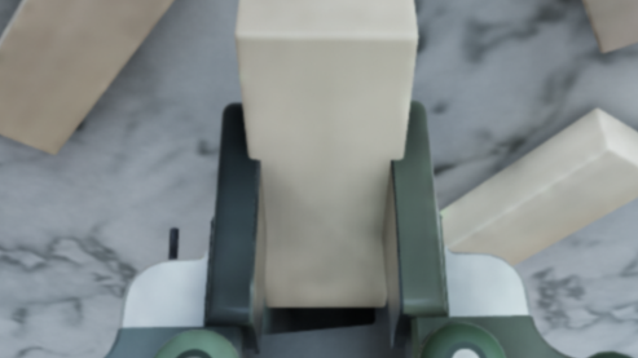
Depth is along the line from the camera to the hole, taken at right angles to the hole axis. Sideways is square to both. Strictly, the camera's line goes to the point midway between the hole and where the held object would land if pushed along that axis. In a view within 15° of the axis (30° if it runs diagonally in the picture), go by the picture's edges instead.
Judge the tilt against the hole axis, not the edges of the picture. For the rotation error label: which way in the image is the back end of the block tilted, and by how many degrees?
Right, 13.2°

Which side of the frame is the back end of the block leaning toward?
Right

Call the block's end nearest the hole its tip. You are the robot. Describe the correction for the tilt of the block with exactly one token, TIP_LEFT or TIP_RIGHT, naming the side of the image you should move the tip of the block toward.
TIP_RIGHT

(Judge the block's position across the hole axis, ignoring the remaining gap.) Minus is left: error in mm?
4 mm

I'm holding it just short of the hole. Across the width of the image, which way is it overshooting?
To the right.

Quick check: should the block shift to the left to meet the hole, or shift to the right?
It should shift to the left.
